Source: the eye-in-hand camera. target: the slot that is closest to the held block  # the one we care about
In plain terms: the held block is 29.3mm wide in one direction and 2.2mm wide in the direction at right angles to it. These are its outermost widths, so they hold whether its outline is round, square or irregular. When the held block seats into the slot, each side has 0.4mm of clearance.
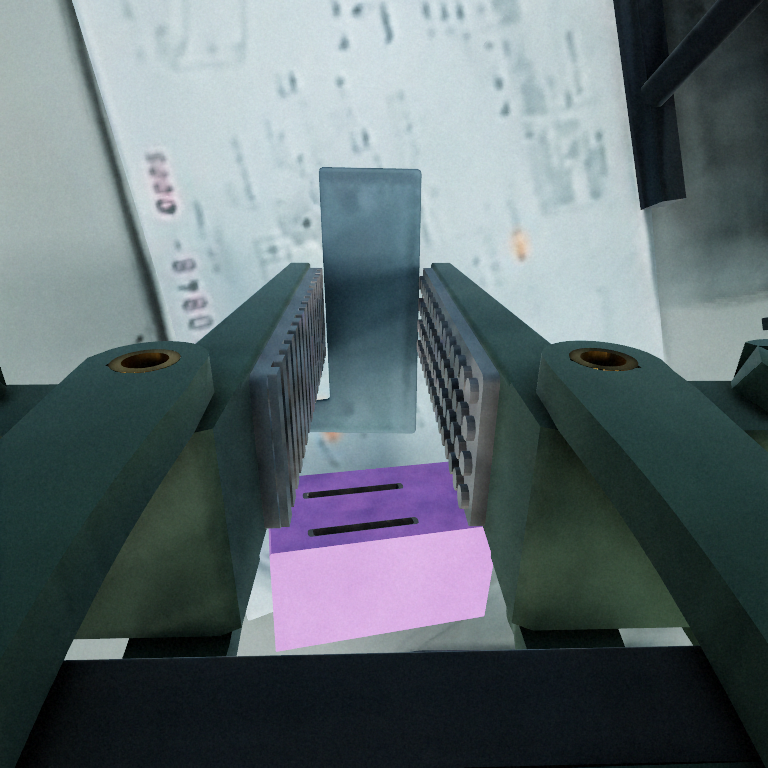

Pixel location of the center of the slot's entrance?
(364, 526)
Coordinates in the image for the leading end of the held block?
(361, 432)
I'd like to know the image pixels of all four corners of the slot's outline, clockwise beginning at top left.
(312, 529), (411, 517), (414, 523), (313, 536)
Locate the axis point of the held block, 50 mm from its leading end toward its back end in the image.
(366, 237)
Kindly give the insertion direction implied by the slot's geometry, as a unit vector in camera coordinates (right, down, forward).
[-0.04, 0.91, 0.41]
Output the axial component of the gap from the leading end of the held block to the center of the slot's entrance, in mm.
32.7 mm
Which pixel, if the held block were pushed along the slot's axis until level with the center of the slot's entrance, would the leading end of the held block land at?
(358, 530)
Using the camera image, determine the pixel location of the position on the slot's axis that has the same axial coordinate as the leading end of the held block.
(367, 430)
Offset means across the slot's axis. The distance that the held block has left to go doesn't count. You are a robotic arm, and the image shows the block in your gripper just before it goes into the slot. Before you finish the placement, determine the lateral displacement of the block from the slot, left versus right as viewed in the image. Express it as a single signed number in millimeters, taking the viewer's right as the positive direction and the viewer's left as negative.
-1.6 mm
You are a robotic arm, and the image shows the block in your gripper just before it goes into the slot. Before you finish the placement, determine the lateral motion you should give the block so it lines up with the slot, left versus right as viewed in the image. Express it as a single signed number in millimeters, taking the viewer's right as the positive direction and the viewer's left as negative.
+1.6 mm
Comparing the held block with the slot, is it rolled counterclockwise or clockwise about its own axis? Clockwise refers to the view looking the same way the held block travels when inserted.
clockwise
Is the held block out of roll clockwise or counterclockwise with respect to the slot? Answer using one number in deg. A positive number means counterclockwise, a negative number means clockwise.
-13
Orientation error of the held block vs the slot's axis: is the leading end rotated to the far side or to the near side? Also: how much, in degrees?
near side, 4°
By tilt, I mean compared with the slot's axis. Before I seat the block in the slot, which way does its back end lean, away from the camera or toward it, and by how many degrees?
Away from the camera, by 4 degrees.
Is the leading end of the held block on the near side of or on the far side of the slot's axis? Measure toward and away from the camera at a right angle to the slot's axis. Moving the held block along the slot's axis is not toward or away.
near side
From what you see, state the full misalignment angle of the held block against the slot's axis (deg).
4°
